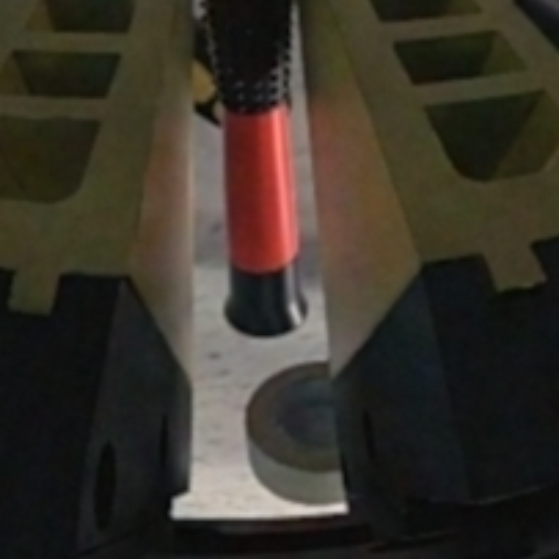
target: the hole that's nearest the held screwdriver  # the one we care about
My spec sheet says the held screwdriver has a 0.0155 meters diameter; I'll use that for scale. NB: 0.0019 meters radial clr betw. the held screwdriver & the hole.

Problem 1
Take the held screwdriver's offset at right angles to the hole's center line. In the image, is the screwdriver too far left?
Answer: Yes

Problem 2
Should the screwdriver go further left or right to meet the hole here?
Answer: right

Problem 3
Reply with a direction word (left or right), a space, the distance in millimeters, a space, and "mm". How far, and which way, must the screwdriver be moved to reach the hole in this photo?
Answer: right 10 mm

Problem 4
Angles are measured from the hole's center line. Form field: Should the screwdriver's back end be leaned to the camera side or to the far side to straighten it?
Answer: The back end should be leaned 4° to the camera side.

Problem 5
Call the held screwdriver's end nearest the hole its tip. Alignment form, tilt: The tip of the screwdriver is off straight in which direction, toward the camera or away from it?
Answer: The tip is off straight by 4° toward the camera.

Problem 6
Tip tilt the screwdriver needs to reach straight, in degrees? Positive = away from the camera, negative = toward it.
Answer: +4°

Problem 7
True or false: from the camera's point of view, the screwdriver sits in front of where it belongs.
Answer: False

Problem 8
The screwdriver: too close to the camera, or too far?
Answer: Too far
